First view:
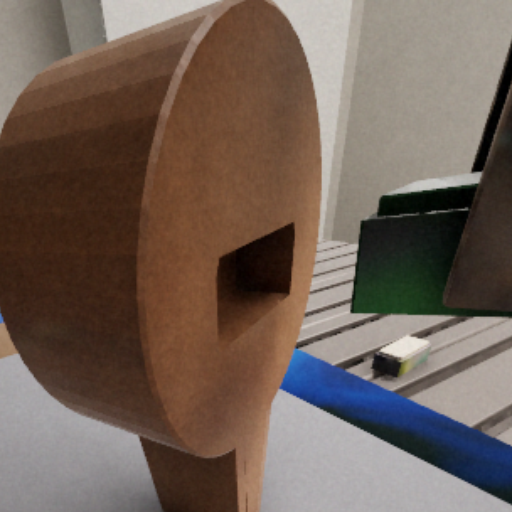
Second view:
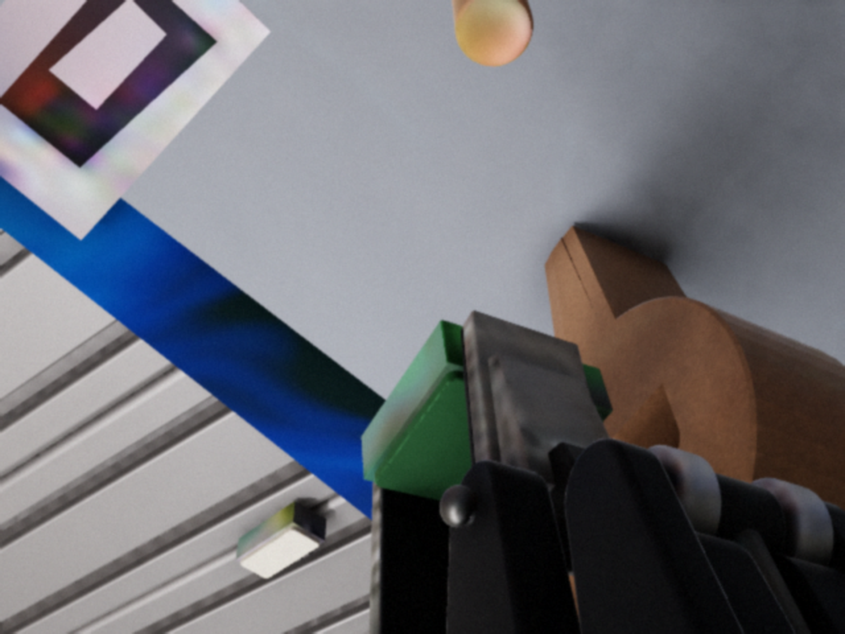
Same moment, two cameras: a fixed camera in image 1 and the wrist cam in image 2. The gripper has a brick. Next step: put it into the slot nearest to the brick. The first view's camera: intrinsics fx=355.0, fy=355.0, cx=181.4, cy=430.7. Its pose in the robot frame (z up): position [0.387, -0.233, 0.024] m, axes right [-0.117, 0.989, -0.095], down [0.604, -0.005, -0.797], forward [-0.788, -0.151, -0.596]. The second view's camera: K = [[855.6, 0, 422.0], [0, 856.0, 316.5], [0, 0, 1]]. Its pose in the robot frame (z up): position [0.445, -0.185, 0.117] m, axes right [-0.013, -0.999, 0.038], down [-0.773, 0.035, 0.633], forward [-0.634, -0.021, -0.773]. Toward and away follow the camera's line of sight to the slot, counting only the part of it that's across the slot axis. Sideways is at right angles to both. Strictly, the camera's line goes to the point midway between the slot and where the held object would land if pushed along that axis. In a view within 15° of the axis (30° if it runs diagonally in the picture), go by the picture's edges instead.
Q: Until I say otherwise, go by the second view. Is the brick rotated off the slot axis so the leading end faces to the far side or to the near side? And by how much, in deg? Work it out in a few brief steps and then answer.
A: If it were straight, the brick would be seen about 61° from end-on
It's seen about 57° from end-on
Its tail end leans 61 - 57 = 4° to the near side, so its leading end points to the far side
Final answer: 4° to the far side
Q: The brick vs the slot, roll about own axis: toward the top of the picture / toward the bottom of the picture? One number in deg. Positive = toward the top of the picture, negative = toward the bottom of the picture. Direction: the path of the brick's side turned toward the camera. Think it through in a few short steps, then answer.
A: Across its leading end, its midline runs from (551, 424) to (564, 474)
Matched to the slot, that would run from (551, 424) to (565, 473)
So it's rolled about 2° toward the bottom of the picture
Final answer: -2
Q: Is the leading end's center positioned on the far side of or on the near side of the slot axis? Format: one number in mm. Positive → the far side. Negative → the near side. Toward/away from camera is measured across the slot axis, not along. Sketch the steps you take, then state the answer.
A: The second view: leading end at (558, 448), slot at (619, 468)
The first view: leading end at (383, 237), slot at (261, 280)
Let g be the gap along the axis, d the offset away from the second view's camera, and s the offset downward in the second view
s ≈ -0.1 mm
In the second view it looks 11.2 mm out along the axis: 0.84 g + 0.55 d = 11.2
In the first view it looks -6.5 mm across the axis (down is positive): 0.54 d - 0.84 s = -6.5
Solving: g = 21.3 mm, d = -12.2 mm
Final answer: -12.2
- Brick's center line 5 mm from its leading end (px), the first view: (425, 234)
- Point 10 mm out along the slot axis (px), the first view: (312, 284)
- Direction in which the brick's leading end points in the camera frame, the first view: [-0.81, -0.21, 0.54]
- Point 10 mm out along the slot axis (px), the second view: (577, 455)
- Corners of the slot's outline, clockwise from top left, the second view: (662, 382), (683, 441), (578, 550), (565, 490)
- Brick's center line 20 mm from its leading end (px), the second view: (462, 423)
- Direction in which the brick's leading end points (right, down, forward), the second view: [0.89, 0.28, 0.37]
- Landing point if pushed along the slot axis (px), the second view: (654, 479)
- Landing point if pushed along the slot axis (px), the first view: (243, 237)
